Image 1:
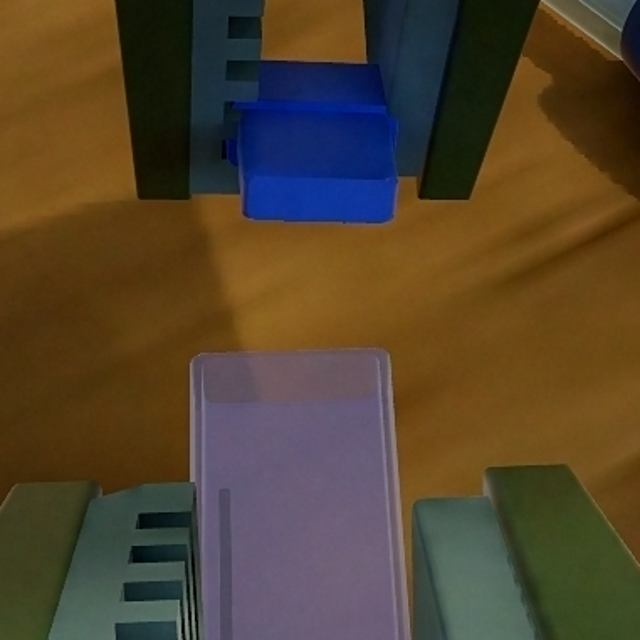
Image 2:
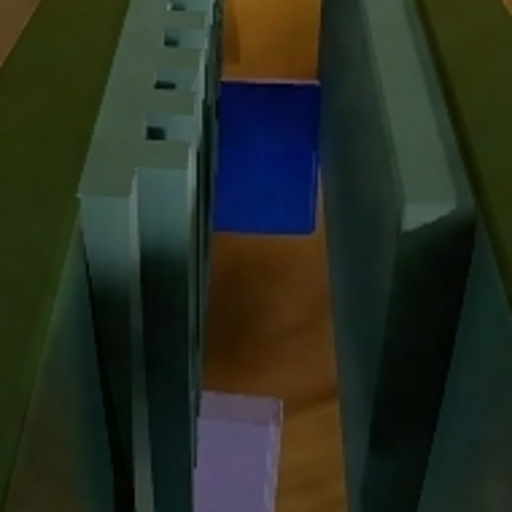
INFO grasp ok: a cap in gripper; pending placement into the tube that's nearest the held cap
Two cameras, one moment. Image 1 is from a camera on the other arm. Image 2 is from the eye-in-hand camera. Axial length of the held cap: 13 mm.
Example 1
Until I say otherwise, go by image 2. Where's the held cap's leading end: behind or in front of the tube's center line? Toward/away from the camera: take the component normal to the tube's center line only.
Behind
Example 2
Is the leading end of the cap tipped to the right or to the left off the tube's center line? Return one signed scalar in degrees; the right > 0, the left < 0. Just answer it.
1
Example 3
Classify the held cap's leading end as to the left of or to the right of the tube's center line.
Right
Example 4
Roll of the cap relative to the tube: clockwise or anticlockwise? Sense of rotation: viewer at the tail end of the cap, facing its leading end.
Anticlockwise
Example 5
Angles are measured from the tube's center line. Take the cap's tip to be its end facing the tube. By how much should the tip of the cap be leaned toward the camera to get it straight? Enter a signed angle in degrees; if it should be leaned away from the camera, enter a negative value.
-11°
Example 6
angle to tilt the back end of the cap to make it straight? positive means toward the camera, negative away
+11°
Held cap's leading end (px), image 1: [320, 200]
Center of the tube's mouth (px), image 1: [290, 379]
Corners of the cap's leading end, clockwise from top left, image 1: [243, 172], [400, 176], [394, 227], [241, 223]
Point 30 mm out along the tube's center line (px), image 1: [277, 15]
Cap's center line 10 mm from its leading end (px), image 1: [310, 114]
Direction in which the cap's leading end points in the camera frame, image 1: [0.08, 0.71, -0.70]
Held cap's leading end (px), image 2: [259, 229]
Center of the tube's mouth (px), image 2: [221, 406]
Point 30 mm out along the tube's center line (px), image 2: [238, 86]
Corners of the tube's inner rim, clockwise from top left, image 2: [170, 389], [277, 400], [274, 423], [163, 412]
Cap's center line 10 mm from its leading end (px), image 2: [264, 112]
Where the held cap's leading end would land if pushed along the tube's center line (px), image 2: [248, 391]
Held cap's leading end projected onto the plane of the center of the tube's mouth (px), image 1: [331, 412]
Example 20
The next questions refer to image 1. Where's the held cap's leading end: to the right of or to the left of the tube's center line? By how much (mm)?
Right, 2 mm
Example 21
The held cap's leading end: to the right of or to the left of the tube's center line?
Right
